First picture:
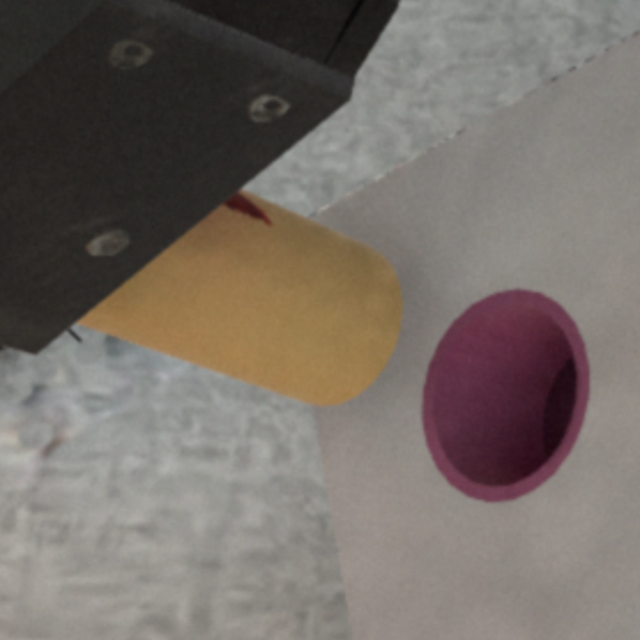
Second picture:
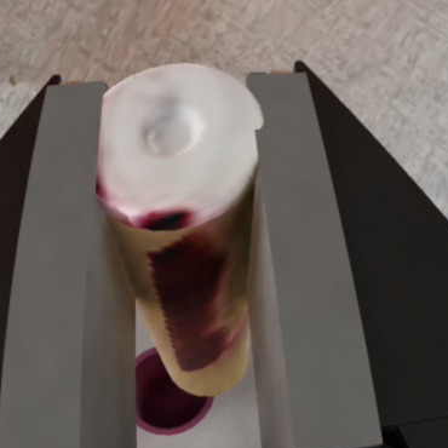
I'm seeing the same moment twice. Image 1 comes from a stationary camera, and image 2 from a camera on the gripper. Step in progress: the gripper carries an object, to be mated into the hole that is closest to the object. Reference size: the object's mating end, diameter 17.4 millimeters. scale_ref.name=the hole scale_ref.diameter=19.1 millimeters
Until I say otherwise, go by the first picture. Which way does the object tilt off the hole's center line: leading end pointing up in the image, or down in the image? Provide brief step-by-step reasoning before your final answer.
Leading end at [338, 324]
20 mm back along its center line: [204, 273]
If it were straight, that would be at [196, 289]
The difference has a component of 17.6 px up in the image
At about 10.43 px/mm, that's 17.6 / 10.43 = 1.7 mm
Its tail end leans asin(1.7 / 20) = 5° that way, so its leading end points down in the image
Answer: down
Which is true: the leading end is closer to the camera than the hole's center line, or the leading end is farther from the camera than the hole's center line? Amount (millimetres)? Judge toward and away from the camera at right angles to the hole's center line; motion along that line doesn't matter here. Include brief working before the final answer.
The first picture: leading end at [338, 324], hole at [503, 394]
The second picture: leading end at [206, 356], hole at [167, 388]
Let g be the gap along the axis, d the offset away from the first picture's camera, and s the offset downward in the first picture
s ≈ -3.0 mm
In the first picture it looks 17.9 mm out along the axis: 0.65 g + 0.76 d + 0.01 s = 17.9
In the second picture it looks 10.0 mm across the axis (right is positive): 1.0 d - 0.06 s = 10.0
Solving: g = 16.1 mm, d = 9.8 mm
Answer: 9.8 mm farther
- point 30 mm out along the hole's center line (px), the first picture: [302, 347]
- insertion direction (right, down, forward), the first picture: [0.68, 0.17, 0.71]
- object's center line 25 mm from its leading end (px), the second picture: [199, 313]
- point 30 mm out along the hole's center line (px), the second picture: [146, 338]
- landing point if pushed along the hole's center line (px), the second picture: [211, 381]
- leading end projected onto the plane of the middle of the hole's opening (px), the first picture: [441, 350]
